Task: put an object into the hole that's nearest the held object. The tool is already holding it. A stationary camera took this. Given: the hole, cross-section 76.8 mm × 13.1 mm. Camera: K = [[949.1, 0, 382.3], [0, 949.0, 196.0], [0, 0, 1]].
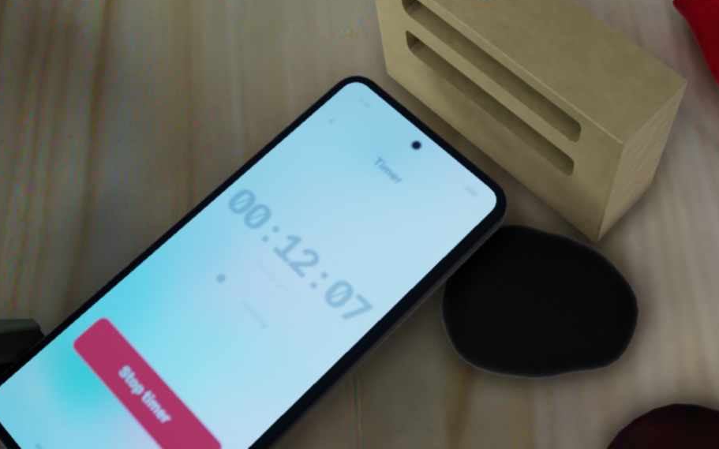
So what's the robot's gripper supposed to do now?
Move the object 3.3 mm toward the bottom of the picture and 1.5 mm to the near side. Then guide it straight in.

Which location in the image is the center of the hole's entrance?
(486,101)

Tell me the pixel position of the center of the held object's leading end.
(434,136)

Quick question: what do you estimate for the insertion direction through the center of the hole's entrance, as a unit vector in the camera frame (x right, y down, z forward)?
[0.71, -0.66, 0.24]

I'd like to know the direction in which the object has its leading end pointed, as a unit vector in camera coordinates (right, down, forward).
[0.71, -0.66, 0.27]

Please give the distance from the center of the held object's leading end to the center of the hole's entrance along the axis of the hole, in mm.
21.5

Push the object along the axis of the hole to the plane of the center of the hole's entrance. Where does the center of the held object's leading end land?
(478,96)

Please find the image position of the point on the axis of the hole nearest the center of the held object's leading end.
(442,142)
